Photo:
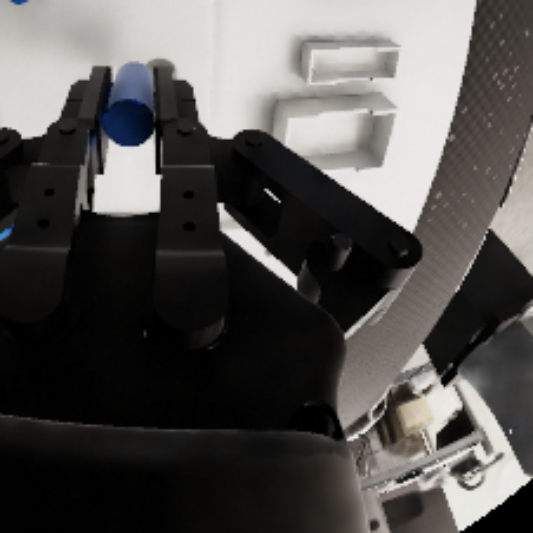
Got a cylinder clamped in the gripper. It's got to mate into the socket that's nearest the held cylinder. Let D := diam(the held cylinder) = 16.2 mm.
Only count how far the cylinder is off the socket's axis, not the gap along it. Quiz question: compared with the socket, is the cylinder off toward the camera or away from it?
Toward it
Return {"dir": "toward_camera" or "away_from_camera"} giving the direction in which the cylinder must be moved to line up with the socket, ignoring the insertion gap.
{"dir": "away_from_camera"}
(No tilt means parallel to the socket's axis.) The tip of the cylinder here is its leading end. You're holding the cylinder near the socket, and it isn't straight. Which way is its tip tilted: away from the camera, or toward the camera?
away
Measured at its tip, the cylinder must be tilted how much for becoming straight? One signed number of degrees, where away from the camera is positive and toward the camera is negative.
-6.5°
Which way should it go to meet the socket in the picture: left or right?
Right
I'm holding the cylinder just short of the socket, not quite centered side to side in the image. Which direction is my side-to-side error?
Leftward.
